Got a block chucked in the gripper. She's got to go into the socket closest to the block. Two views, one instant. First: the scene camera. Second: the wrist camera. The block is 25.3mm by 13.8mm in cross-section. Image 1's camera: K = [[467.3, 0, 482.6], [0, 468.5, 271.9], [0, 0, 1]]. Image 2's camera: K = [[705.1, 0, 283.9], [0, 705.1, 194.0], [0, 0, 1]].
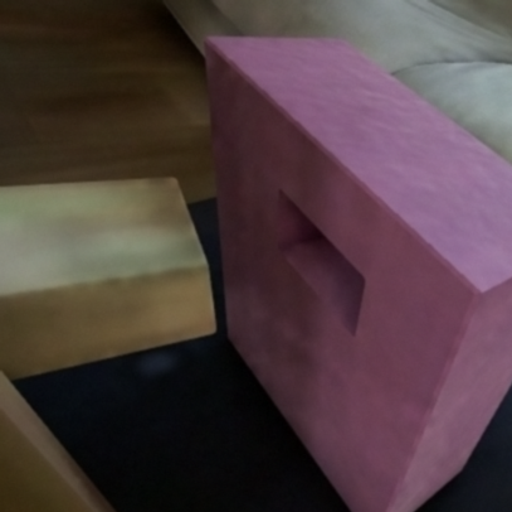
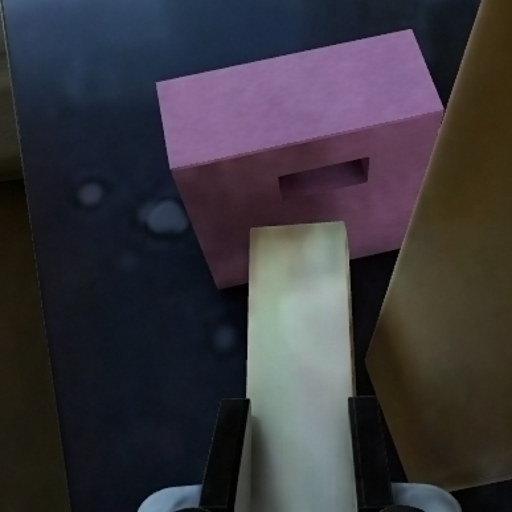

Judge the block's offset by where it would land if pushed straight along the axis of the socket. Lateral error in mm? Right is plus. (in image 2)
-10 mm
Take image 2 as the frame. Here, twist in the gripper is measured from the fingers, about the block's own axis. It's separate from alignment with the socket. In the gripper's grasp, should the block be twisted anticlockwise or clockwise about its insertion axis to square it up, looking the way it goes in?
Clockwise
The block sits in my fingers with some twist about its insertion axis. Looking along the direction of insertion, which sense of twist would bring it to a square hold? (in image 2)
Clockwise
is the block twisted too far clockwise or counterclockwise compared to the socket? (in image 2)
counterclockwise
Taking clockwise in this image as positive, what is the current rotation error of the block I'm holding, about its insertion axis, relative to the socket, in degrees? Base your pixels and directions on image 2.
-5°
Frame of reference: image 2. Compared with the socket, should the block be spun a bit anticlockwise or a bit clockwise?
clockwise
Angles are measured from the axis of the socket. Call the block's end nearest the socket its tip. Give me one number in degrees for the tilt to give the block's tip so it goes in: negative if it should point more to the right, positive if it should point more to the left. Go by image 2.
+12°
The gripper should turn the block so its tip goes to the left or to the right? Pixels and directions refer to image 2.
So the tip goes to the left.
